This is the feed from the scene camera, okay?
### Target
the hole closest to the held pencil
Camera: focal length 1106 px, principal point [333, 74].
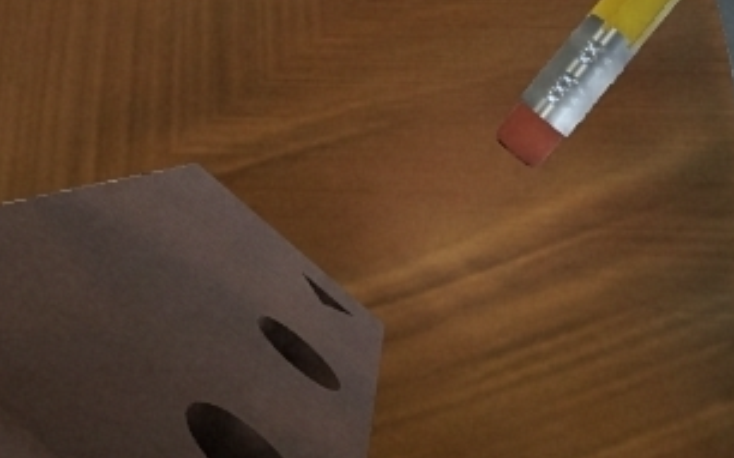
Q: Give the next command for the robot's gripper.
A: Move the held pencil 4 mm left and 5 mm towards the camera. Then slide it straight in.
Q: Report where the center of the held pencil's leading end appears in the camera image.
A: [511, 155]
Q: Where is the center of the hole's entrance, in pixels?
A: [298, 352]
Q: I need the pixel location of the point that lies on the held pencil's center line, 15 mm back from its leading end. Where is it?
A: [592, 57]
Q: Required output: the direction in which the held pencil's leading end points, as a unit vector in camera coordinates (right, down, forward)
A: [-0.63, 0.77, 0.02]
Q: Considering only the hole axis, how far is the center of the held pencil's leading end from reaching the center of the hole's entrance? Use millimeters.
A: 34 mm
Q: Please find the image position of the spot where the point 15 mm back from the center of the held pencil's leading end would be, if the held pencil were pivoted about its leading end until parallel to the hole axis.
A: [593, 58]
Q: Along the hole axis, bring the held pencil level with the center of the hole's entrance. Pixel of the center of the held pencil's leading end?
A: [331, 369]
